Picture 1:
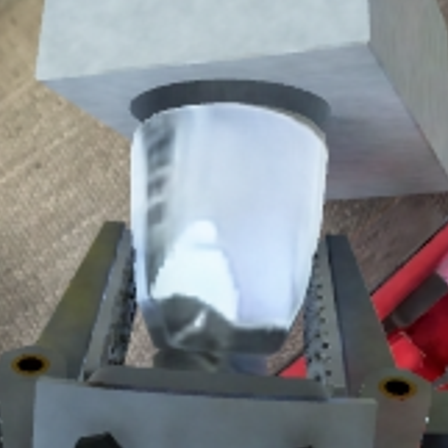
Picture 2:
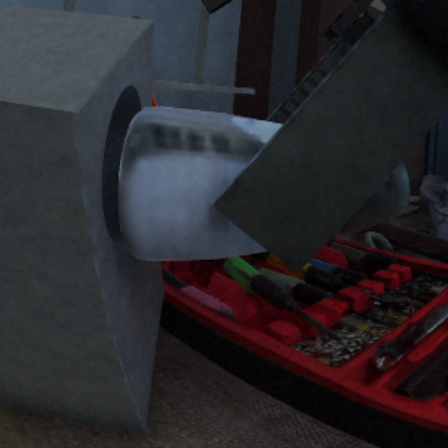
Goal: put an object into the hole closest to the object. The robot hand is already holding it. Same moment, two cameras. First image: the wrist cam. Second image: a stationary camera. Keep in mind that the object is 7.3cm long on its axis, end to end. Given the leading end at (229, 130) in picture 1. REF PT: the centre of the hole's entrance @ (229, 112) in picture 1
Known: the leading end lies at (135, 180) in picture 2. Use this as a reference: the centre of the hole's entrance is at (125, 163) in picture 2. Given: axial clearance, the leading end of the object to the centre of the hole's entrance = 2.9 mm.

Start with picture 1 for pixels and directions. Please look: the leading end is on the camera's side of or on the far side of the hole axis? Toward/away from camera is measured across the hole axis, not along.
far side

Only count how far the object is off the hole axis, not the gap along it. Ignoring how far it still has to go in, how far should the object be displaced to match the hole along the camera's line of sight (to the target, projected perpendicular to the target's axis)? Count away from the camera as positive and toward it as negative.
-4.4 mm
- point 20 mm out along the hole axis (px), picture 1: (225, 200)
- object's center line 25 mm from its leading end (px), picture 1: (224, 239)
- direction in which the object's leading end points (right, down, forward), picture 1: [0.06, -0.90, 0.43]
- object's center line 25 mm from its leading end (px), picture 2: (228, 188)
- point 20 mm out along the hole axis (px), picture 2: (199, 171)
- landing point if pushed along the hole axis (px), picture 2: (125, 179)
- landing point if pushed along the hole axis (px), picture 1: (229, 118)
